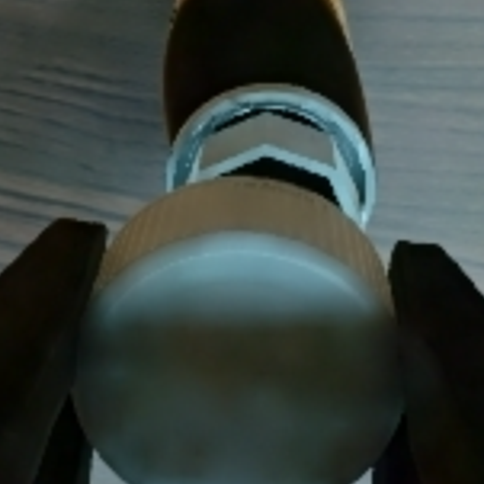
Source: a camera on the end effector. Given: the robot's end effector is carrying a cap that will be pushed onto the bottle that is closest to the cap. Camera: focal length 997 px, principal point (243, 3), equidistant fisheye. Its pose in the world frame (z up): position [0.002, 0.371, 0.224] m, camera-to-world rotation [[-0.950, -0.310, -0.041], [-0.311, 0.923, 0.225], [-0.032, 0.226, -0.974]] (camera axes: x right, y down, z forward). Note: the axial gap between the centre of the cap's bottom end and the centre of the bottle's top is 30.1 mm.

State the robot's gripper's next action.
Tilt the cap's tail end 6.5° to the far side, pivoting on its leading end. Move the cap 2.6 mm right and 5.3 mm to the far side. Then slide it straight on.
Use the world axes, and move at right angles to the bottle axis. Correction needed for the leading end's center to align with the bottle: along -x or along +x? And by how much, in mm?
4.0 mm -x
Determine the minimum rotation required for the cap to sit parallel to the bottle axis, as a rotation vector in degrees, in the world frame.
[-6, -1, 0]
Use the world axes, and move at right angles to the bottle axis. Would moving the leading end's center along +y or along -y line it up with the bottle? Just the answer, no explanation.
+y
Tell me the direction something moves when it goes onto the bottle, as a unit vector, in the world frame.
[0.00, 0.00, -1.00]
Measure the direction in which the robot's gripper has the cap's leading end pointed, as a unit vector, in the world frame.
[-0.03, 0.11, -0.99]
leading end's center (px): (241, 317)
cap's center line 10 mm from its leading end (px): (239, 363)
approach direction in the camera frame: [0.03, -0.23, 0.97]
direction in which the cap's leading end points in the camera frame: [0.02, -0.11, 0.99]
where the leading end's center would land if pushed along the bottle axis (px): (249, 194)
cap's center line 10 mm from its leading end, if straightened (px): (237, 373)
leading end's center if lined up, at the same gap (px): (266, 362)
